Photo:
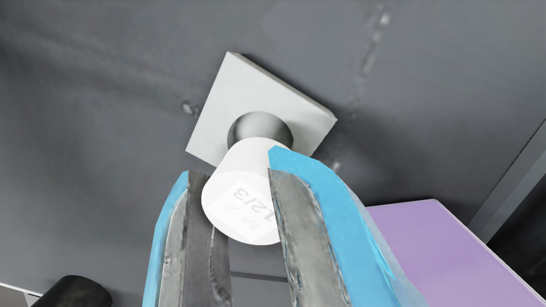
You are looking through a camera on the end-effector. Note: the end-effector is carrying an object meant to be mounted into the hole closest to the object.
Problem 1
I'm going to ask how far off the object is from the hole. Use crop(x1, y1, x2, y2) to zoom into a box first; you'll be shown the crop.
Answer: crop(160, 80, 350, 270)
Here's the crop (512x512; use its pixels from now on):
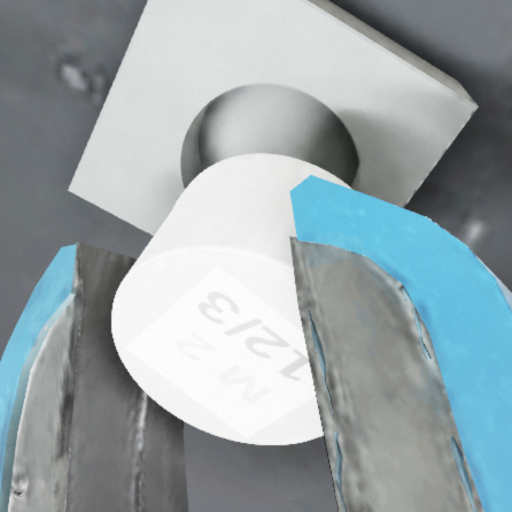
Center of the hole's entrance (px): (269, 173)
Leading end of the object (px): (277, 252)
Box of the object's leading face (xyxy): [174, 152, 388, 334]
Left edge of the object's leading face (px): (174, 213)
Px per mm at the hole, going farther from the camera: 3.8
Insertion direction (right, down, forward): [0.09, -0.40, 0.91]
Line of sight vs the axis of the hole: 23°
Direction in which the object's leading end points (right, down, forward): [0.19, -0.50, 0.85]
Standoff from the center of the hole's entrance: 3.2 cm
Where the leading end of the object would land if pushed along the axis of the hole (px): (295, 186)

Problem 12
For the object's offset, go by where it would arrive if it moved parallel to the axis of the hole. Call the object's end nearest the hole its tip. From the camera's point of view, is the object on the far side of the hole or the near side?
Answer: The far side

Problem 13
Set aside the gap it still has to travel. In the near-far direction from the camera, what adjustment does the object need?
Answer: Move it nearer the camera.

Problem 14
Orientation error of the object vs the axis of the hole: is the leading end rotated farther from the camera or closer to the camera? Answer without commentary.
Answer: Closer
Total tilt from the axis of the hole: 9°
